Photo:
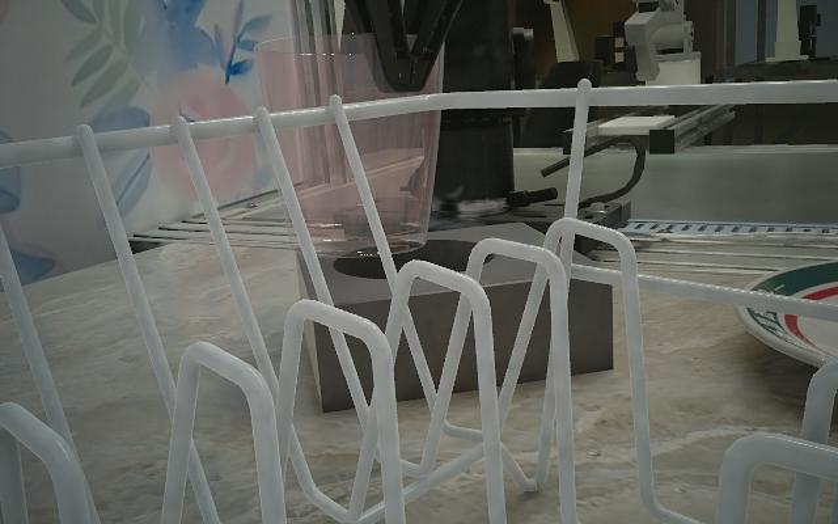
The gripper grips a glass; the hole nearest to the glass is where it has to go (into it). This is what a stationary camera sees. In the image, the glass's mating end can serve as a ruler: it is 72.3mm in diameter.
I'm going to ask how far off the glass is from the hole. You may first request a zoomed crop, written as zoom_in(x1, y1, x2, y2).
zoom_in(90, 0, 580, 490)
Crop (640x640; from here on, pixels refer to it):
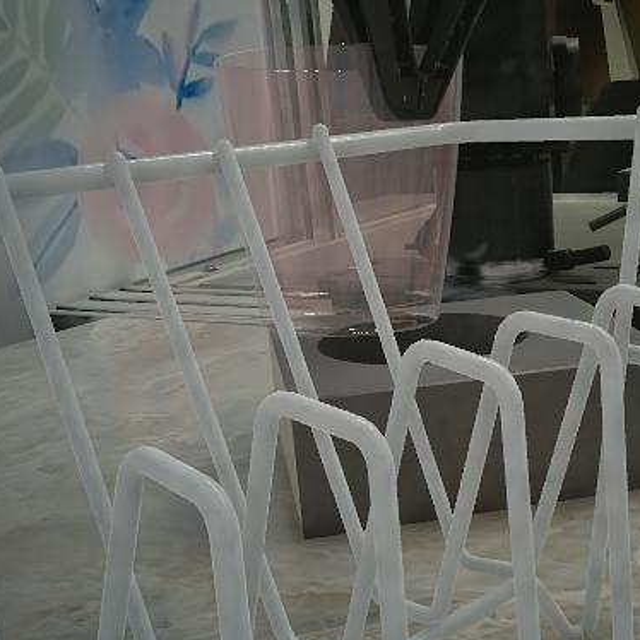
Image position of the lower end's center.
x=351, y=324
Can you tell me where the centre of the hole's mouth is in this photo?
x=423, y=336
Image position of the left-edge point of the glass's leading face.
x=264, y=328
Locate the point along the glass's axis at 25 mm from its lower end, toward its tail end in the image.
x=348, y=253
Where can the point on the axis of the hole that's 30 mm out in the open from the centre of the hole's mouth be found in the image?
x=416, y=250
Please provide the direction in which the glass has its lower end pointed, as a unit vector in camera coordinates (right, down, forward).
[0.04, 0.99, 0.16]
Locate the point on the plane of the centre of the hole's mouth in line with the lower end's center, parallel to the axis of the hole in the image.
x=353, y=336
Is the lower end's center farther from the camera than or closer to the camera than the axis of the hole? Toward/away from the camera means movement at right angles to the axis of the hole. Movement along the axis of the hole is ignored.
farther
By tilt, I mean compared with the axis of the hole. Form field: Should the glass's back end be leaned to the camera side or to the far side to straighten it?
The back end should be leaned 5° to the camera side.
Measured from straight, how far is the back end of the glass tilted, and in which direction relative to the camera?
5°, away from the camera
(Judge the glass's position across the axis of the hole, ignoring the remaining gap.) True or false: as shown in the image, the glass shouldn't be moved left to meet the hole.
True
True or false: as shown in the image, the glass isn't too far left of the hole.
False
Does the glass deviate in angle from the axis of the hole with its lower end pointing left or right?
left
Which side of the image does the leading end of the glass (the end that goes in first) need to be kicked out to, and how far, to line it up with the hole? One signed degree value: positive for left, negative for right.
-2°
